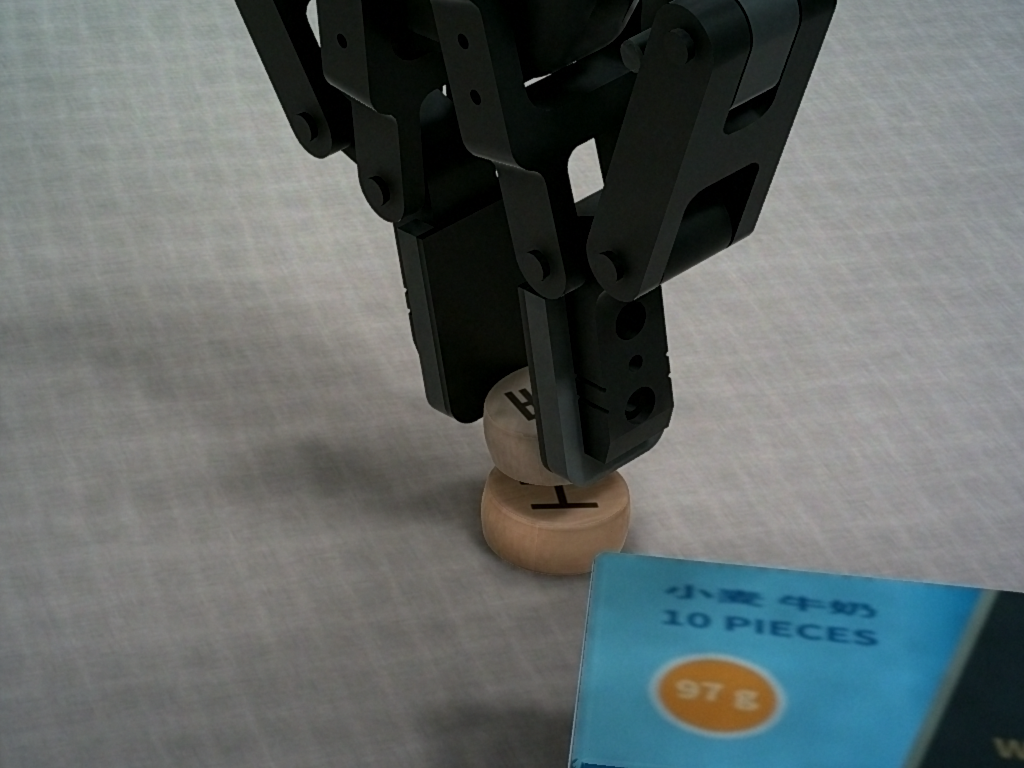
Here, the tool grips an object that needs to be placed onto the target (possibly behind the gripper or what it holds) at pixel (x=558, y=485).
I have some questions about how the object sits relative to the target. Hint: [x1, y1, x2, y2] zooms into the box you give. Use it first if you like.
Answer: [430, 340, 680, 590]
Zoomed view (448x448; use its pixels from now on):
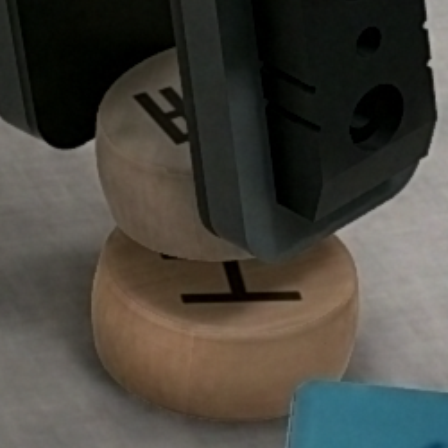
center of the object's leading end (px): (236, 193)
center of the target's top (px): (229, 260)
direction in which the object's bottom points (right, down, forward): [0.12, 0.85, 0.52]
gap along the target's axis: 4.2 mm
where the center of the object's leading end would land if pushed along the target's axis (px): (232, 230)

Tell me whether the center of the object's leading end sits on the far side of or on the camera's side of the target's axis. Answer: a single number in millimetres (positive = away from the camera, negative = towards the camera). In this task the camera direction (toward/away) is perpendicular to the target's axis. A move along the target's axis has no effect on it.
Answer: +5.1

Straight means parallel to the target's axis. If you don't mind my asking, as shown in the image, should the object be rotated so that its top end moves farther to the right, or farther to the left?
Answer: Its top end should move 11° farther to the right.

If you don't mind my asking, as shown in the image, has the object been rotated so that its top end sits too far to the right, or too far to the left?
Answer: Its top end sits 11° too far to the left.
